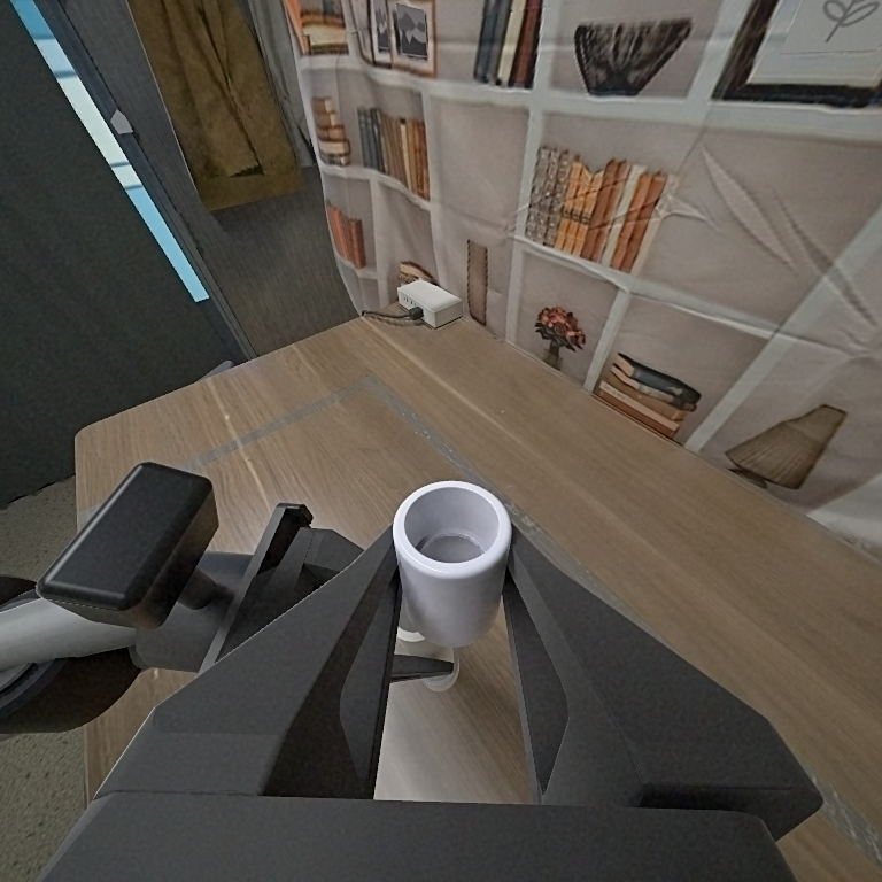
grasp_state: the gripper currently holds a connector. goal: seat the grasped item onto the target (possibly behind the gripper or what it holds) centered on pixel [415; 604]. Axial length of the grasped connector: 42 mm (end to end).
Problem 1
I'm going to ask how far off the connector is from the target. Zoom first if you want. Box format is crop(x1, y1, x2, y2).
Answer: crop(320, 490, 580, 750)
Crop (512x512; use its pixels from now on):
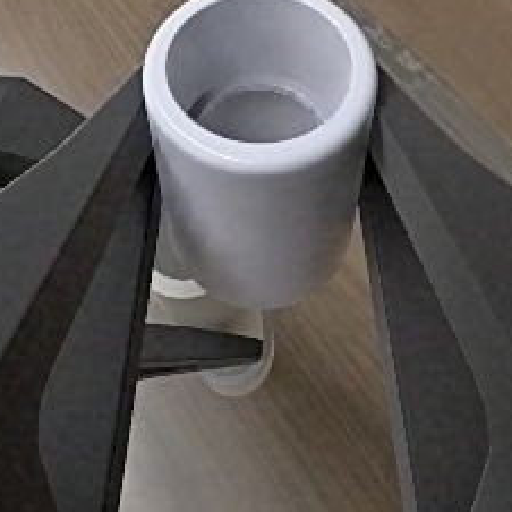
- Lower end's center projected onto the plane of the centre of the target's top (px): (261, 234)
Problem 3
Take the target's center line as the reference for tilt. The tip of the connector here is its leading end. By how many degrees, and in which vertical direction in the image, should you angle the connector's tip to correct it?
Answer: 12° up
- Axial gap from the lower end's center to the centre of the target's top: 16.6 mm
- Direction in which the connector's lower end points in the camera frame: [0.02, 0.79, 0.61]
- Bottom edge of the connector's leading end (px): (262, 312)
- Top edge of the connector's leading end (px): (258, 129)
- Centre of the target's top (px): (186, 224)
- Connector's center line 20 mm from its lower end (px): (259, 148)
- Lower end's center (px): (259, 210)
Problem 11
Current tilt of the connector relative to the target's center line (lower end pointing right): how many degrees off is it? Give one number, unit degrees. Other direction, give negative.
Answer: -2
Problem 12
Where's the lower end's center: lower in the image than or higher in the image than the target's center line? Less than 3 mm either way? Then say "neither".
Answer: neither
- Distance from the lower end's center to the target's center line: 15.3 mm
